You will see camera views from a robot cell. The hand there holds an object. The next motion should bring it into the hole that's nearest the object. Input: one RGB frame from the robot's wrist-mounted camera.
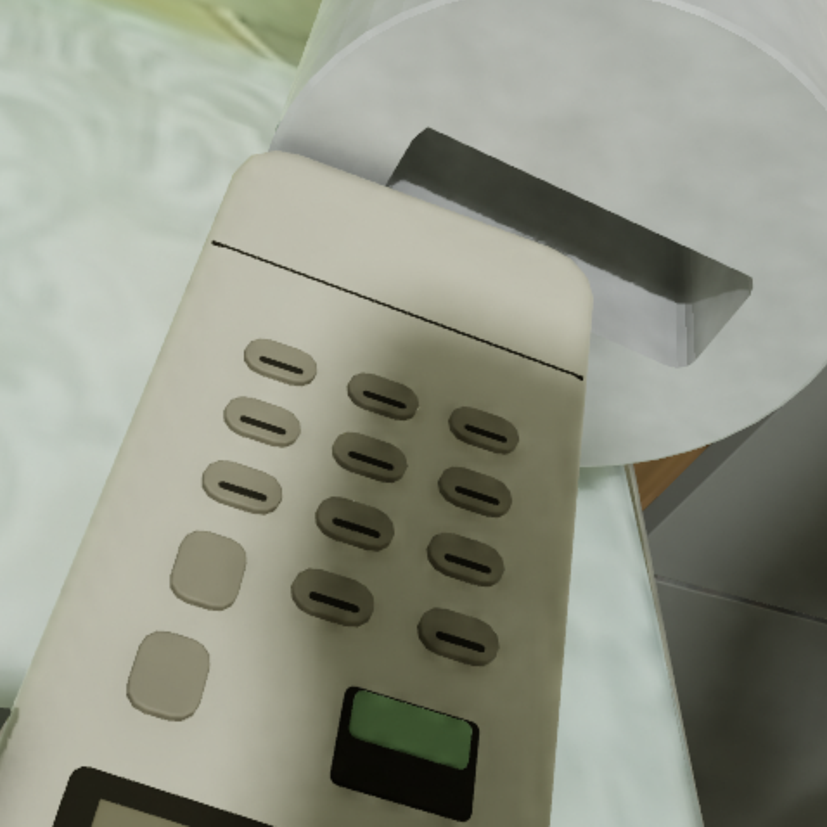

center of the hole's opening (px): [559, 254]
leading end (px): [406, 241]
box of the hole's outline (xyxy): [359, 123, 761, 373]
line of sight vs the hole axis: 39°
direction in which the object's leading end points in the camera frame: [0.13, -0.58, 0.80]
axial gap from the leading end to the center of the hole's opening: 1.7 mm
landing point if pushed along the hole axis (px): [407, 234]
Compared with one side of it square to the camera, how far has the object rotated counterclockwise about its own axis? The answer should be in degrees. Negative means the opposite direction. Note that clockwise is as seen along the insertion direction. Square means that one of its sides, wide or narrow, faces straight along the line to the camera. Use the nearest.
-9
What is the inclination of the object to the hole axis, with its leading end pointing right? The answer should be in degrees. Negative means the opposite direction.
+1
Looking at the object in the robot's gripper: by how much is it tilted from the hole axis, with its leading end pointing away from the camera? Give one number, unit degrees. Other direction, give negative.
-1
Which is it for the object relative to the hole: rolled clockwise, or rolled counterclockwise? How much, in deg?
6° counterclockwise
